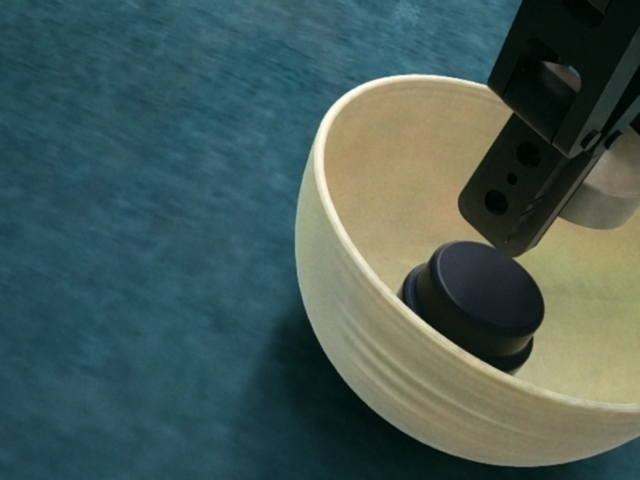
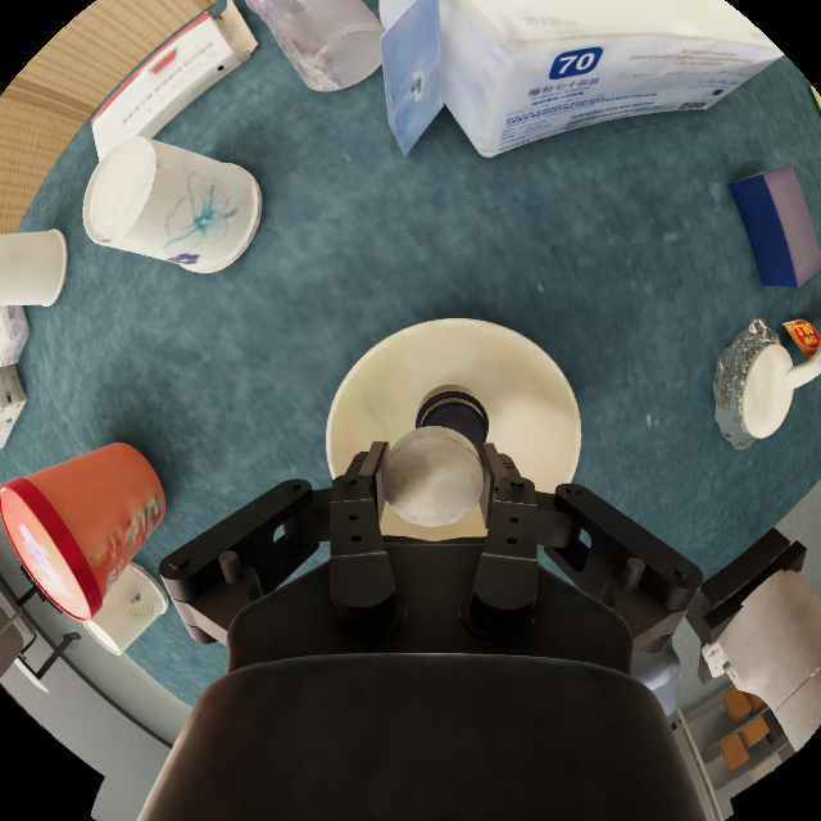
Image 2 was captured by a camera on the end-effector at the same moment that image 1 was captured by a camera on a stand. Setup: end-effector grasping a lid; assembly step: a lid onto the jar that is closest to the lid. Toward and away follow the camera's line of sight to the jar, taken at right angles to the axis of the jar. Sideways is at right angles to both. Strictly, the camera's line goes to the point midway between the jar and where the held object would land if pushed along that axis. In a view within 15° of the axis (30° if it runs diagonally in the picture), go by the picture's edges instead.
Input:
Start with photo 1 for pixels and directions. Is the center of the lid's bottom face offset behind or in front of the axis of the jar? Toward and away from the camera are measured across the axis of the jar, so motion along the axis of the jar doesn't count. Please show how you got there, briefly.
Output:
Photo 1: leading end at (565, 174), jar at (490, 283)
Photo 2: leading end at (433, 471), jar at (453, 435)
Let g be the gap along the axis, d the offset away from photo 1's camera, and s the offset to the right in photo 1
s ≈ -0.3 mm
In photo 1 it looks 34.1 mm out along the axis: 0.81 g + 0.59 d = 34.1
In photo 2 it looks -10.9 mm across the axis (right is positive): -1.0 d - 0.05 s = -10.9
Solving: g = 34.1 mm, d = 10.9 mm
So: Behind
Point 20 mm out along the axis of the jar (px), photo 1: (526, 231)
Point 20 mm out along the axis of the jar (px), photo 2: (456, 451)
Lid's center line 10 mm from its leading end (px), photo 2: (433, 482)
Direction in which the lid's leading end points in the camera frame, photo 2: [0.06, -0.27, 0.96]
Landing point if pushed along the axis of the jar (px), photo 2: (432, 441)
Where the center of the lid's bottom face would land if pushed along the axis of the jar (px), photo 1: (503, 263)
